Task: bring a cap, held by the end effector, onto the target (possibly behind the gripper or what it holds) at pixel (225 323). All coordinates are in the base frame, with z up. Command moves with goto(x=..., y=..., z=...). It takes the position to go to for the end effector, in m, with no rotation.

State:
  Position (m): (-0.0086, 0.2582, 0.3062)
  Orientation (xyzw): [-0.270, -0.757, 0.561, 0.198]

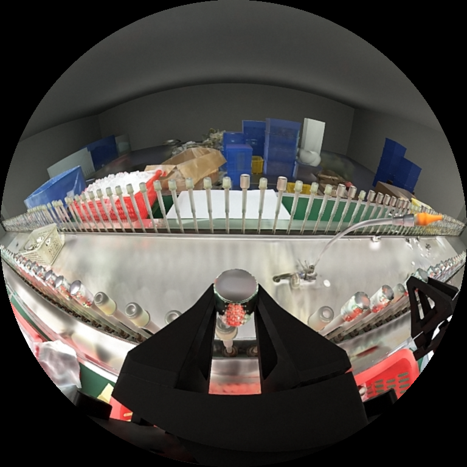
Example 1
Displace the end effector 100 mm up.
goto(x=-0.0086, y=0.2582, z=0.4062)
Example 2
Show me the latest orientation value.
[-0.270, -0.757, 0.561, 0.198]
